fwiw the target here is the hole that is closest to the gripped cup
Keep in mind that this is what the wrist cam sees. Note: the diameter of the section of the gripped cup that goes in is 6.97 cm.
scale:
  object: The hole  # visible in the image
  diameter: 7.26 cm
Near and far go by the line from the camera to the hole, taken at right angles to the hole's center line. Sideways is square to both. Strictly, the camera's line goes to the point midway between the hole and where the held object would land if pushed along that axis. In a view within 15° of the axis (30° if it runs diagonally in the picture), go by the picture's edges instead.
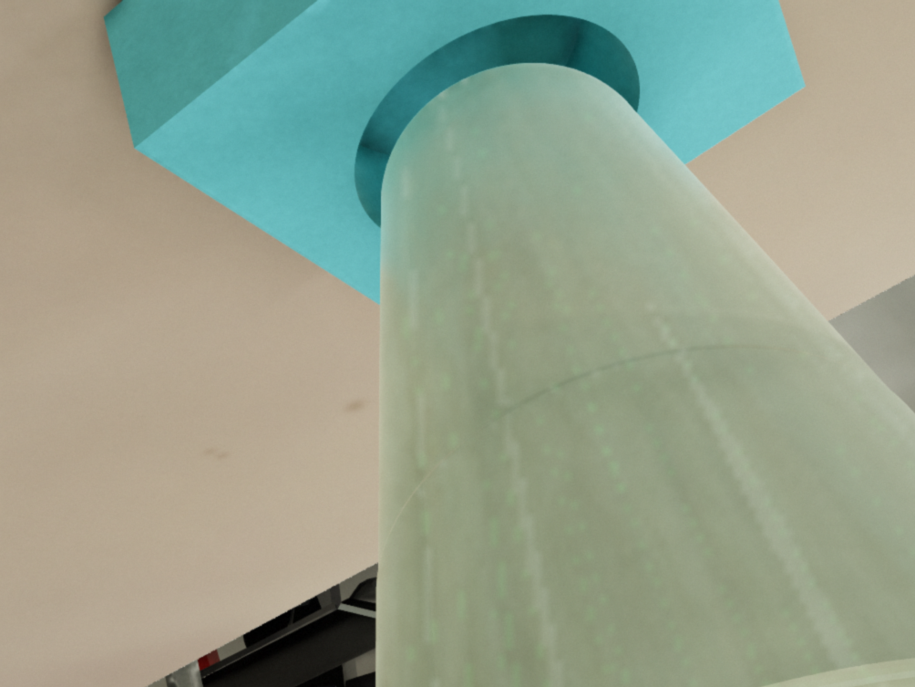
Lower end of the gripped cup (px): (517, 193)
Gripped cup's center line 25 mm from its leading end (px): (538, 249)
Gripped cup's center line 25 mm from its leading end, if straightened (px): (558, 273)

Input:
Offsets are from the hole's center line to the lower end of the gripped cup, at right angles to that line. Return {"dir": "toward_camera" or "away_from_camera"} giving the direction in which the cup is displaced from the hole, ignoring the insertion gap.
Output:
{"dir": "away_from_camera"}

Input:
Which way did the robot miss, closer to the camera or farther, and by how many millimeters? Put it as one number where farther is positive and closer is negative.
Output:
+4 mm
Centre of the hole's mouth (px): (500, 145)

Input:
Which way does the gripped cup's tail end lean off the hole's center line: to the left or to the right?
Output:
Left
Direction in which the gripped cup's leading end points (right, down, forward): [-0.14, -0.62, 0.77]

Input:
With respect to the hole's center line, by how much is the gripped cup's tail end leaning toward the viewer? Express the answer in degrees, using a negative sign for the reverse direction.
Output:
22

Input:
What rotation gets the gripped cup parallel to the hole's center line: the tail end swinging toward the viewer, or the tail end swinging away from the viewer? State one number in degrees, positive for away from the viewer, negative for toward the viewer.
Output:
22
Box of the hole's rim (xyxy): [355, 14, 638, 247]
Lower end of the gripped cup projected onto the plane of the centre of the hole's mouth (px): (499, 157)
